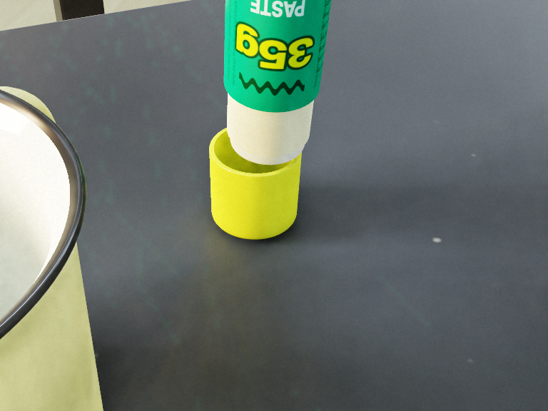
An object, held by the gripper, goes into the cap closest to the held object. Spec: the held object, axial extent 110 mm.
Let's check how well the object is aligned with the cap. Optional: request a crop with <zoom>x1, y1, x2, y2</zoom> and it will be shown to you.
<zoom>150, 0, 420, 270</zoom>
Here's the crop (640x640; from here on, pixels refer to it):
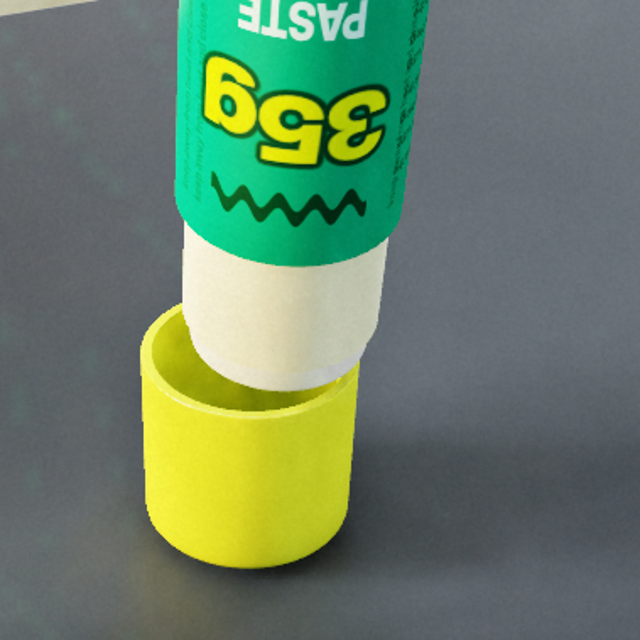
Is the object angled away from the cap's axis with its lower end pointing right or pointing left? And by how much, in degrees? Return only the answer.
Left, 2°
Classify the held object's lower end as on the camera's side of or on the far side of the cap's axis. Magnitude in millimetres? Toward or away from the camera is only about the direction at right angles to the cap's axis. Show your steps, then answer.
Lower end at (278, 334), cap at (250, 350)
Gap along the axis ≈ 2.0 mm
Pushed straight in, it lands at (278, 346)
Its miss has a component of 5.4 px away from the camera
Scale that way ≈ 4.2 px/mm
Offset = 5.4 / 4.2 = 1.3 mm
So: Far side, 1.3 mm
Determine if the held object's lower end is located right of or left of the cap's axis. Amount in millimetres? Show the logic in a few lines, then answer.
Lower end at (278, 334), cap at (250, 350)
Gap along the axis ≈ 2.0 mm
Pushed straight in, it lands at (278, 346)
Its miss has a component of 27.5 px right
Scale that way ≈ 7.13 px/mm
Offset = 27.5 / 7.13 = 3.9 mm
So: Right, 3.9 mm
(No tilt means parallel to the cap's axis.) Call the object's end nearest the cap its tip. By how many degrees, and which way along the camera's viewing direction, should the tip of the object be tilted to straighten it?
5° toward the camera
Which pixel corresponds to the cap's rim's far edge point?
(252, 294)
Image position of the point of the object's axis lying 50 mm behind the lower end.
(302, 14)
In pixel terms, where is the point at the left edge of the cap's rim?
(150, 348)
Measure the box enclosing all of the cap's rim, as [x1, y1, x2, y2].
[151, 294, 349, 412]
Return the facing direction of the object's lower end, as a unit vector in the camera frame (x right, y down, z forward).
[-0.06, 0.70, 0.71]
